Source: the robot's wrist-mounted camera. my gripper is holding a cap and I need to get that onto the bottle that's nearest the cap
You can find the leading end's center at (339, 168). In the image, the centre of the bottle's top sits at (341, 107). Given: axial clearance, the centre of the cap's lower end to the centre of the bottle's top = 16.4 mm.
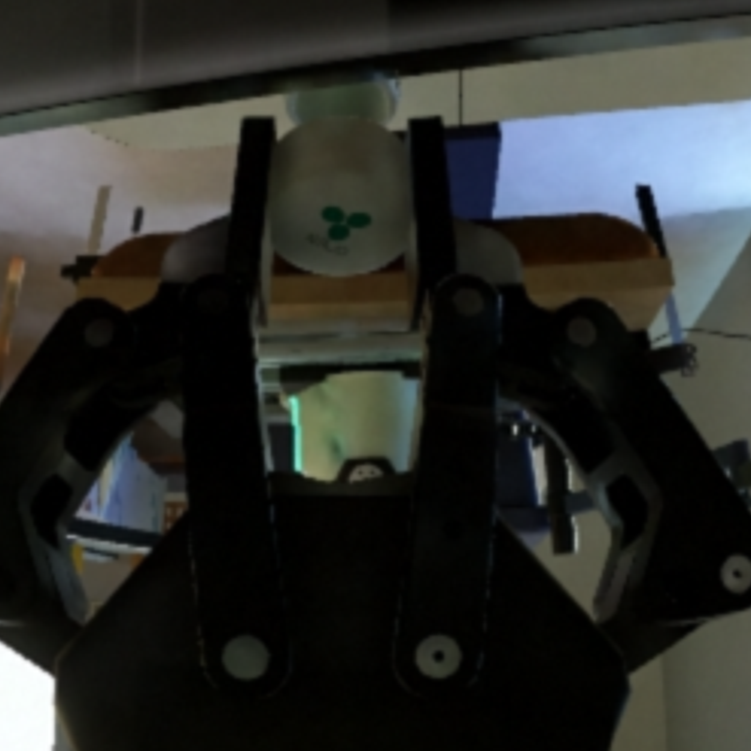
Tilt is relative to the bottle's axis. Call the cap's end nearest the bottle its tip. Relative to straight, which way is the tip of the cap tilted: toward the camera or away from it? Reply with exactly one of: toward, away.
away
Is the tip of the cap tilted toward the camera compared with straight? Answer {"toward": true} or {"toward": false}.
{"toward": false}
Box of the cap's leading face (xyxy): [267, 112, 411, 217]
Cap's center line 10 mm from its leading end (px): (340, 202)
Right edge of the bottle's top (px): (398, 107)
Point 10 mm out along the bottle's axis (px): (341, 144)
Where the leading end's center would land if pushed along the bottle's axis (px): (339, 106)
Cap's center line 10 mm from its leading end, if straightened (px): (340, 209)
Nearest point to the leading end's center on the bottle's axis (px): (341, 169)
